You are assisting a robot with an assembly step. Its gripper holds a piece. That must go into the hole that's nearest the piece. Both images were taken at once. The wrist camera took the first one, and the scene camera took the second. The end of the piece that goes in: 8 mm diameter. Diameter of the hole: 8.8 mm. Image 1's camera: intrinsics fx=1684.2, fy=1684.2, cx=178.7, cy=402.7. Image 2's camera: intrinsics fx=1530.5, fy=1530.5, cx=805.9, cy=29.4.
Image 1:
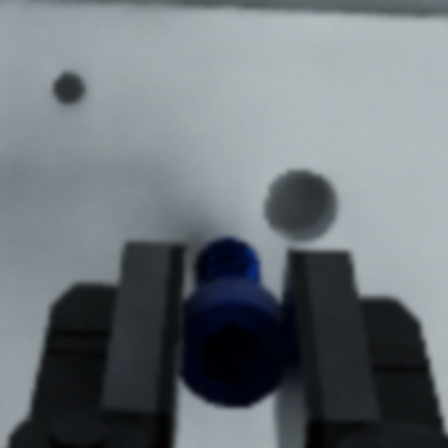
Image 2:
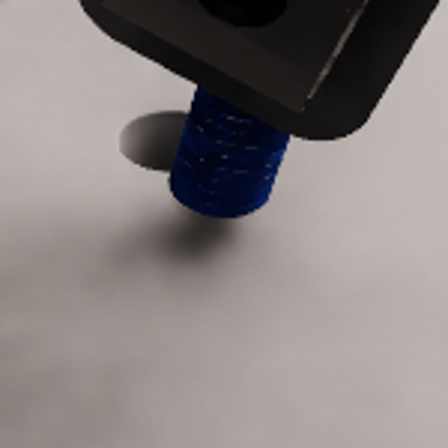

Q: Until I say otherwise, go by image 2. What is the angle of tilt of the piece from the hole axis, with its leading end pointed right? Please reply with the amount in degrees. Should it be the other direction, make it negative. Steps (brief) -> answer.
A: Leading end at (219, 188)
10 mm back along its center line: (248, 97)
If it were straight, that would be at (227, 89)
The difference has a component of 21.4 px right
At about 13.38 px/mm, that's 21.4 / 13.38 = 1.6 mm
Its tail end leans asin(1.6 / 10) = 9° that way, so its leading end points left
Answer: -9
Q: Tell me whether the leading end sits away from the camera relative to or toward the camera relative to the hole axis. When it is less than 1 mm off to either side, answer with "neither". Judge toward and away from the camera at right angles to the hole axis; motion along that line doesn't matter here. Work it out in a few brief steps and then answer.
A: Leading end at (219, 188), hole at (173, 140)
Gap along the axis ≈ 3.3 mm
Pushed straight in, it lands at (216, 219)
Its miss has a component of 78.5 px toward the camera
Scale that way ≈ 7.14 px/mm
Offset = 78.5 / 7.14 = 11.0 mm
Answer: Toward
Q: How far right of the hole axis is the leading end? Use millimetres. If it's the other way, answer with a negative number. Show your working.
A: Leading end at (219, 188), hole at (173, 140)
Gap along the axis ≈ 3.3 mm
Pushed straight in, it lands at (216, 219)
Its miss has a component of 49.0 px right
Scale that way ≈ 12.47 px/mm
Offset = 49.0 / 12.47 = 3.9 mm
Answer: 3.9
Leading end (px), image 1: (227, 268)
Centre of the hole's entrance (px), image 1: (300, 206)
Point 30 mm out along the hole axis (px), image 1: (325, 241)
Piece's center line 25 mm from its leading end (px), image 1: (232, 345)
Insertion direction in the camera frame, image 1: [-0.02, -0.24, 0.97]
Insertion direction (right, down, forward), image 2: [-0.25, 0.84, 0.48]
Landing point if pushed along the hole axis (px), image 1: (226, 264)
